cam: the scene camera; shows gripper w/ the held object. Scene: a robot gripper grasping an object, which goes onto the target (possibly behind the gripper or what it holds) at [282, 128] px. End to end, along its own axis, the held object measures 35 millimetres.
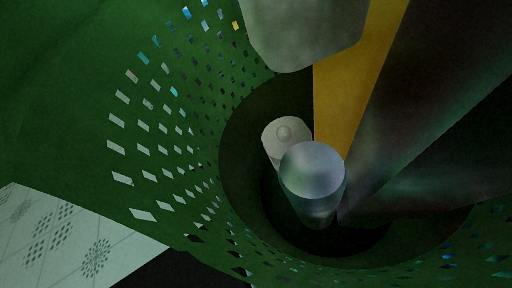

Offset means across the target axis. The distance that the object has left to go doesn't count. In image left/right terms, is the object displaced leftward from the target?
No
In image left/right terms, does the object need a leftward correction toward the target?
Yes
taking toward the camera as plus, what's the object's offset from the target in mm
-1.0 mm
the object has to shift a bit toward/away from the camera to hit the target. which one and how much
toward, 1.0 mm
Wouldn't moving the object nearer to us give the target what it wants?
Yes
